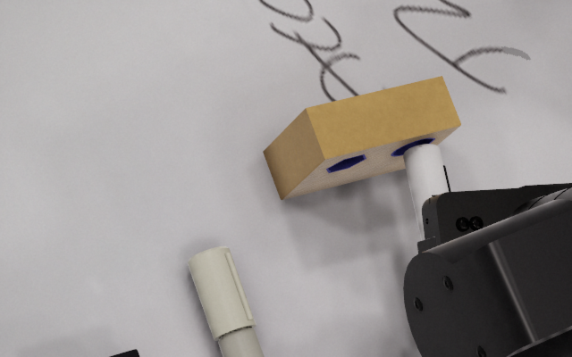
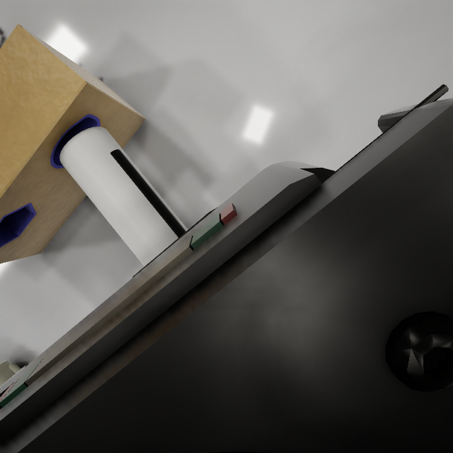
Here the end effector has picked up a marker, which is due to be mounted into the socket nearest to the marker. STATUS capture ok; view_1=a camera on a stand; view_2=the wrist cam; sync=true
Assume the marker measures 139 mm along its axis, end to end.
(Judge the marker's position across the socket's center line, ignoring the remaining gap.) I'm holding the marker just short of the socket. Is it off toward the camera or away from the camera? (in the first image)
It's off toward the camera.

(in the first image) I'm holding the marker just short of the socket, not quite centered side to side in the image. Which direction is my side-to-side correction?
Leftward.

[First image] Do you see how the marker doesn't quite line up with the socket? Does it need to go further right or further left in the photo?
It needs to go further left.

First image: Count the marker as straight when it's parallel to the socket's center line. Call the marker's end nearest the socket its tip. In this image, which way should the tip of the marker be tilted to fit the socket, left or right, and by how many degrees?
Left, 8 degrees

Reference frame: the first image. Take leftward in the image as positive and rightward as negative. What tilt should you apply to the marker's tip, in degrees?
8°

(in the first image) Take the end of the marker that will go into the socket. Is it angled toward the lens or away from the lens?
Away from the lens
